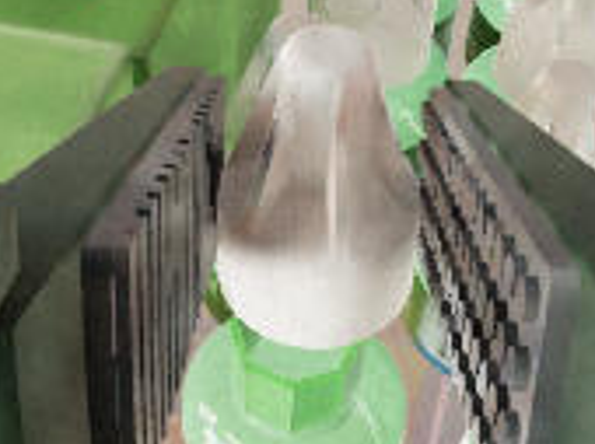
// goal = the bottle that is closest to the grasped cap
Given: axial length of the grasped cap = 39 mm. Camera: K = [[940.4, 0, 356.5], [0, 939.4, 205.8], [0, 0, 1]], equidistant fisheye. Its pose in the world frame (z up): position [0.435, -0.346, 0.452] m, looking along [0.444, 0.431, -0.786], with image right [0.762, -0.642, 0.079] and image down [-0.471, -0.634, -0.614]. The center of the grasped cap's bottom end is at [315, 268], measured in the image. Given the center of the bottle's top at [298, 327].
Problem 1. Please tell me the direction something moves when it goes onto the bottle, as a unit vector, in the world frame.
[0.00, 0.00, -1.00]

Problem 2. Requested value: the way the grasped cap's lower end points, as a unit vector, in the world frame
[-0.04, -0.06, -1.00]

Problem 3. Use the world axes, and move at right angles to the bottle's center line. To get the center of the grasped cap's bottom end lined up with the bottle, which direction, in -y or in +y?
+y

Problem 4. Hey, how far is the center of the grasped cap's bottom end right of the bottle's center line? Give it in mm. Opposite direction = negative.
2.0

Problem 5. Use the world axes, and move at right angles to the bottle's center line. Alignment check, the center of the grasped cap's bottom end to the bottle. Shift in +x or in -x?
-x

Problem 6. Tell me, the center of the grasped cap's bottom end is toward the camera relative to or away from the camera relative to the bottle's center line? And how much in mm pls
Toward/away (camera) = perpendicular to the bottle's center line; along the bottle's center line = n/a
Away, 0.1 mm

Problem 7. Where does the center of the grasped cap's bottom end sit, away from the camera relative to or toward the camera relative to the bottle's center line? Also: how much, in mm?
Away, 0.1 mm

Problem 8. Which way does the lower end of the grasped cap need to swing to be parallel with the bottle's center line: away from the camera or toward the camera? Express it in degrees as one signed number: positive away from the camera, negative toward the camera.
3.7

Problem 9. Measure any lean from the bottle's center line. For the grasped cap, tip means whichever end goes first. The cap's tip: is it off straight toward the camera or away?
Toward, by 3.7°.

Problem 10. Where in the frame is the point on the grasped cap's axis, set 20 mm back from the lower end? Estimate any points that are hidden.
[321, 168]

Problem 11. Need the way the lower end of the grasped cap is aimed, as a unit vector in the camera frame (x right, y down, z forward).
[-0.07, 0.66, 0.74]

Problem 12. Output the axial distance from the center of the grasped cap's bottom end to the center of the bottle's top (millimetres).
16.5 mm

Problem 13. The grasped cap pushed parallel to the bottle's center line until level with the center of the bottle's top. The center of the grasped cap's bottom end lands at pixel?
[311, 328]

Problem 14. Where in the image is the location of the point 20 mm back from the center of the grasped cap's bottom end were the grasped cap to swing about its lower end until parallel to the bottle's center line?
[322, 176]
